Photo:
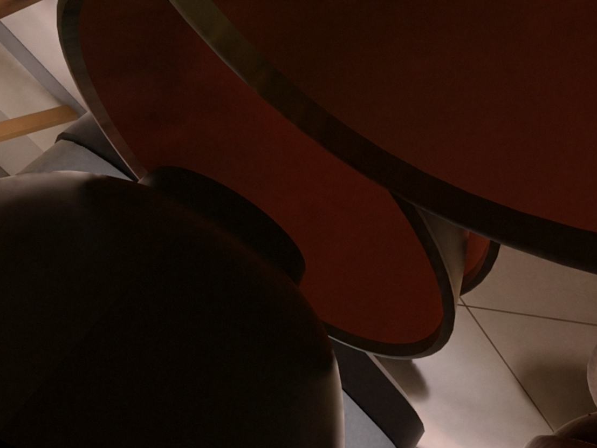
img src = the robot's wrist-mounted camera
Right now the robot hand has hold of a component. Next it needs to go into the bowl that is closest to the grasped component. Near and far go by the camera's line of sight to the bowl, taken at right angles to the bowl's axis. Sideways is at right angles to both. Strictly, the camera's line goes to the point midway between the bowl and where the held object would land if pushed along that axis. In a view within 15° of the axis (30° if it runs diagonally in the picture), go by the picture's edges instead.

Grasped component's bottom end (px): (226, 228)
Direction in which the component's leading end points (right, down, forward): [0.45, -0.81, 0.38]
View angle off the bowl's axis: 71°
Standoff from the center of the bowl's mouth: 4 mm
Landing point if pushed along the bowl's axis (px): (237, 218)
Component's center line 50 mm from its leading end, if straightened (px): (88, 372)
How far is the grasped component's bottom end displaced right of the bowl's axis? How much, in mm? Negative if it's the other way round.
0
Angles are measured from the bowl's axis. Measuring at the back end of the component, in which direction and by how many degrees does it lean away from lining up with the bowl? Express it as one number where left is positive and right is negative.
-9°
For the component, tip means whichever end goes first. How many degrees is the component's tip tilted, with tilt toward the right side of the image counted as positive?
-9°
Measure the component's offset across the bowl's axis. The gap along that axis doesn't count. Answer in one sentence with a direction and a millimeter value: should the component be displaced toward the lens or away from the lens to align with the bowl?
It should be displaced 6 mm toward the lens.
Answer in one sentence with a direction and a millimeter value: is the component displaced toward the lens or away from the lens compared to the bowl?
It is displaced 6 mm away from the lens.
